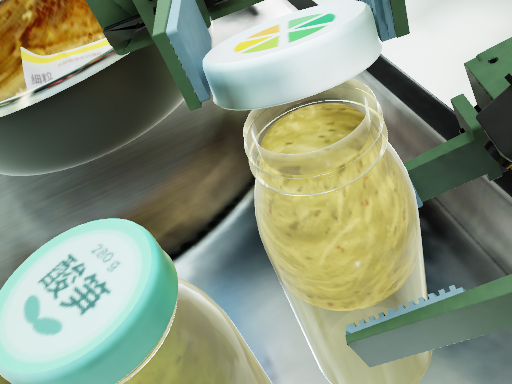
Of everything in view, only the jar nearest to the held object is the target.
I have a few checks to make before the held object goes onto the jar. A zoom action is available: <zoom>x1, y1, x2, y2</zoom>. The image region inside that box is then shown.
<zoom>140, 10, 440, 310</zoom>
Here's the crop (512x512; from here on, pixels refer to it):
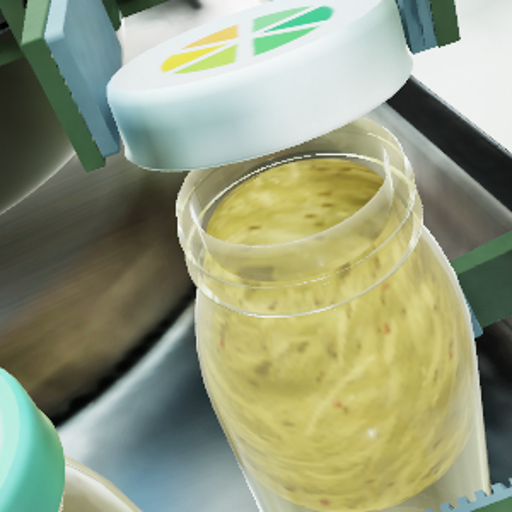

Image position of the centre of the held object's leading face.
(264, 106)

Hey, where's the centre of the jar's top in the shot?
(284, 175)

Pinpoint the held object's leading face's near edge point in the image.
(277, 152)

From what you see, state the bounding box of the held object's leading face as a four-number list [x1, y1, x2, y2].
[126, 51, 413, 172]

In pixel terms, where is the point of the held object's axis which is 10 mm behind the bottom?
(248, 51)

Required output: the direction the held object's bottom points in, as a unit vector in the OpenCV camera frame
[0.31, 0.83, 0.46]

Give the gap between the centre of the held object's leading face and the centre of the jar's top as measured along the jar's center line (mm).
15.7 mm

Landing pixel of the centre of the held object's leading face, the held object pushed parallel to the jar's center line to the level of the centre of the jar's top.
(284, 177)

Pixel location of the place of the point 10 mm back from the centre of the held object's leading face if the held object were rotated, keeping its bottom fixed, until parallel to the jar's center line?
(250, 56)

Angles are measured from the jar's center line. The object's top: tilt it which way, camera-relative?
Toward the camera.

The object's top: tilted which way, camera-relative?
Away from the camera.

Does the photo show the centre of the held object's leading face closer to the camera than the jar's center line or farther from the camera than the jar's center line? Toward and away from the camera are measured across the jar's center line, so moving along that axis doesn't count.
Closer
